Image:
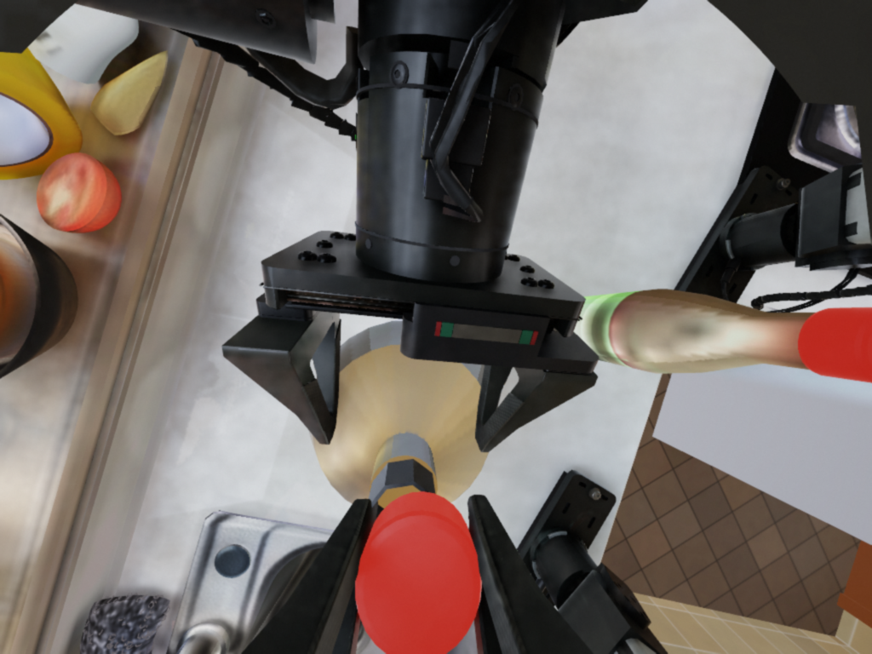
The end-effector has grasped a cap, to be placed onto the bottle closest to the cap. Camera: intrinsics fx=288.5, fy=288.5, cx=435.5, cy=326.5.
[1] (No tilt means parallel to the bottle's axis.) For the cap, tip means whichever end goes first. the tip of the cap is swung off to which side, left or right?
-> right
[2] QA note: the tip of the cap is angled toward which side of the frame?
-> Right
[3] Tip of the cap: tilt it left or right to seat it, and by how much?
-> Left by 2.6°
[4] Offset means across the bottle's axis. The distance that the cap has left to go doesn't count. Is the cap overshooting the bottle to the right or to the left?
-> right
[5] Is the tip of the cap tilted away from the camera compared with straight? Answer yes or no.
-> yes
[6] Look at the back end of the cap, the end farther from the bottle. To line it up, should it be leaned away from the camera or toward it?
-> Away
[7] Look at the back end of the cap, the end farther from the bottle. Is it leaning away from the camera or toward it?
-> Toward it
